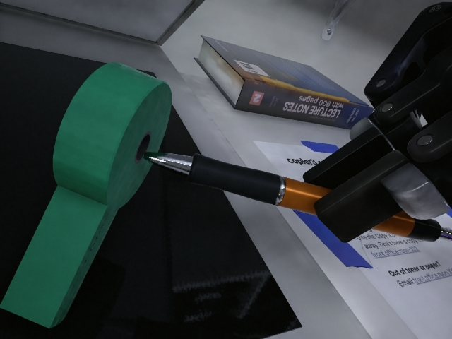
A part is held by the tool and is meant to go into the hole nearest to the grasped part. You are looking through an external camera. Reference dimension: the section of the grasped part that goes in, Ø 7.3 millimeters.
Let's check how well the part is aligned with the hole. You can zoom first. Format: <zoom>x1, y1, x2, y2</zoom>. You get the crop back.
<zoom>100, 90, 240, 230</zoom>
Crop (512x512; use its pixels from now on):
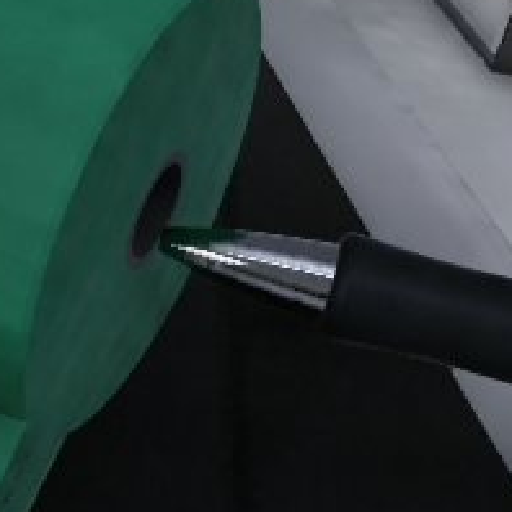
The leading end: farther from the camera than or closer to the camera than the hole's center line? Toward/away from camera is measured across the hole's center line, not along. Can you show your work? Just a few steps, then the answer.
Leading end at (161, 238), hole at (157, 210)
Gap along the axis ≈ 2.4 mm
Pushed straight in, it lands at (139, 229)
Its miss has a component of 8.6 px closer to the camera
Scale that way ≈ 2.66 px/mm
Offset = 8.6 / 2.66 = 3.2 mm
Answer: Closer
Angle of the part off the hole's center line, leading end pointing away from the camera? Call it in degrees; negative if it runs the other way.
-10
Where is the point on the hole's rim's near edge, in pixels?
(143, 204)
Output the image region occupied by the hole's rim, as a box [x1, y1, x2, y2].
[132, 162, 181, 258]
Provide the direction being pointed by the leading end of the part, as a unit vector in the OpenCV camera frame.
[-0.95, -0.25, -0.18]
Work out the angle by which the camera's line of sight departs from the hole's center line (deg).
75
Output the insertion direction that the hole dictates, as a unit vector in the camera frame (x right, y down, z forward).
[-0.92, -0.39, 0.01]
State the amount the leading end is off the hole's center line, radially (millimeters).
4.1
